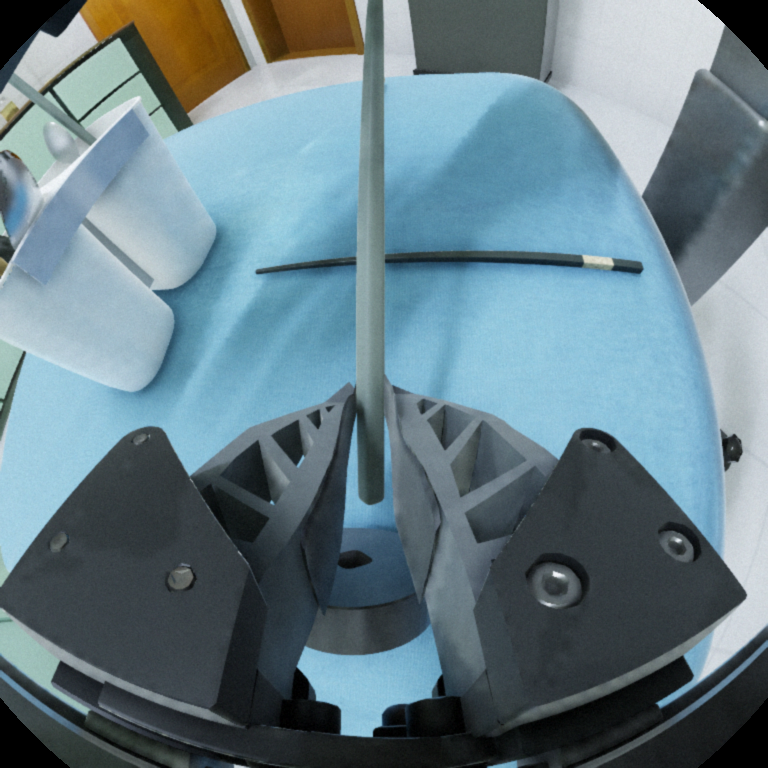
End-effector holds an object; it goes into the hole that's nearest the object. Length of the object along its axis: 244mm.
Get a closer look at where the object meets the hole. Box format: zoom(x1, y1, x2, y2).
zoom(250, 400, 450, 600)
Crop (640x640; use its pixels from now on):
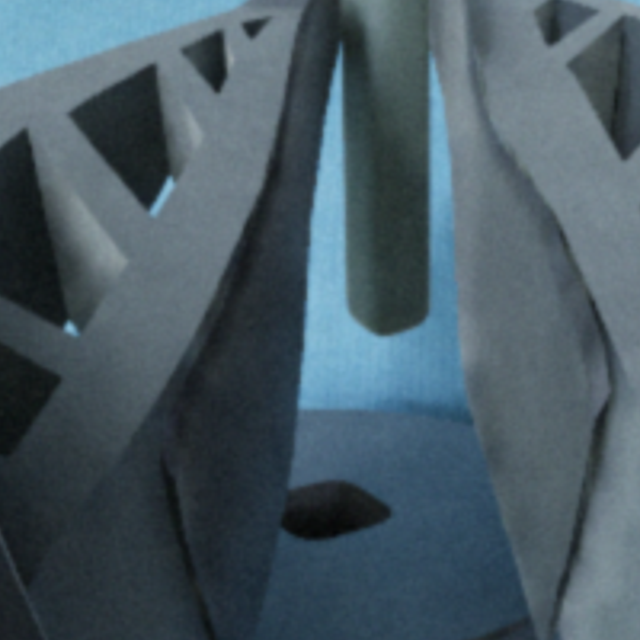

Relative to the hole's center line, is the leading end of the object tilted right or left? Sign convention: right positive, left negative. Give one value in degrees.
1

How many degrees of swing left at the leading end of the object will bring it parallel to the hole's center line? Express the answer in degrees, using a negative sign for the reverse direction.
1

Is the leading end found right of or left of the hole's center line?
right

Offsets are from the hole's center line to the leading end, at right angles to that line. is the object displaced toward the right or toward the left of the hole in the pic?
toward the right

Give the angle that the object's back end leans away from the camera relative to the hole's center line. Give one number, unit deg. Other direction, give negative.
-12

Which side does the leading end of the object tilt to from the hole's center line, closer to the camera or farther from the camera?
farther

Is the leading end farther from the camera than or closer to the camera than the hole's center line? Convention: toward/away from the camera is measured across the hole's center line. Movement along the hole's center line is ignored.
closer

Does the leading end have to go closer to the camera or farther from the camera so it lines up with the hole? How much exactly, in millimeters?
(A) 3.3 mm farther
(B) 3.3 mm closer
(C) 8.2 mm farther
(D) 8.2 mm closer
A

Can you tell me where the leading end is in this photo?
[388, 321]

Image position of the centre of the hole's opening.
[324, 508]

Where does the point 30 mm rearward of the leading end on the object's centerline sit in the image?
[385, 21]

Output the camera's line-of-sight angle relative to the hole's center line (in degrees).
62°

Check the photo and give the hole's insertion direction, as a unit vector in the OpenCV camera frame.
[-0.01, 1.00, -0.03]

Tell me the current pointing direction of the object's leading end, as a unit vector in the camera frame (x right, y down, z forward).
[0.00, 0.98, 0.19]

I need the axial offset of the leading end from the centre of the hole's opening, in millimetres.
22.4 mm

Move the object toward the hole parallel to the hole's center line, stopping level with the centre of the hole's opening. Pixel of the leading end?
[388, 523]
